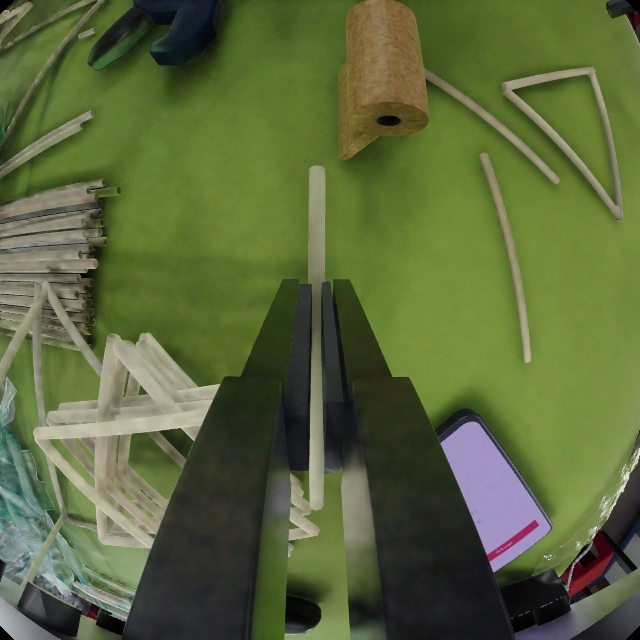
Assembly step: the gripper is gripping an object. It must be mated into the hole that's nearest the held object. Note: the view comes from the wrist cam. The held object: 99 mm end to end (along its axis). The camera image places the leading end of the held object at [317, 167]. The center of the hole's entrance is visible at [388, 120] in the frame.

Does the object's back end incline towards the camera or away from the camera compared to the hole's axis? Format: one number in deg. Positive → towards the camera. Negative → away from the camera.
5

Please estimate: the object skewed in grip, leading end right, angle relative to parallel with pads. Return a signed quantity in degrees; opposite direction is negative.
0

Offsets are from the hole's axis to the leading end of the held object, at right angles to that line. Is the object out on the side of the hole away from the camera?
No

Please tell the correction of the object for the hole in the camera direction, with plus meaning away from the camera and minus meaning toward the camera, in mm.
+4 mm

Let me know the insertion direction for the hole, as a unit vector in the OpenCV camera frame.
[0.01, -0.98, -0.18]

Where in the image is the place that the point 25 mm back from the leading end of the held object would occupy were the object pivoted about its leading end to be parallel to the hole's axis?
[315, 259]

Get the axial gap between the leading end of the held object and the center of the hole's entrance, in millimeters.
17

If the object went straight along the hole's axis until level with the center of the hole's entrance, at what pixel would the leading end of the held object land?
[318, 114]

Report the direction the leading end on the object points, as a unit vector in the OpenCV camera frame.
[0.00, -1.00, -0.09]

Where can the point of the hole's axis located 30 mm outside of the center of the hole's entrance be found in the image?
[390, 218]
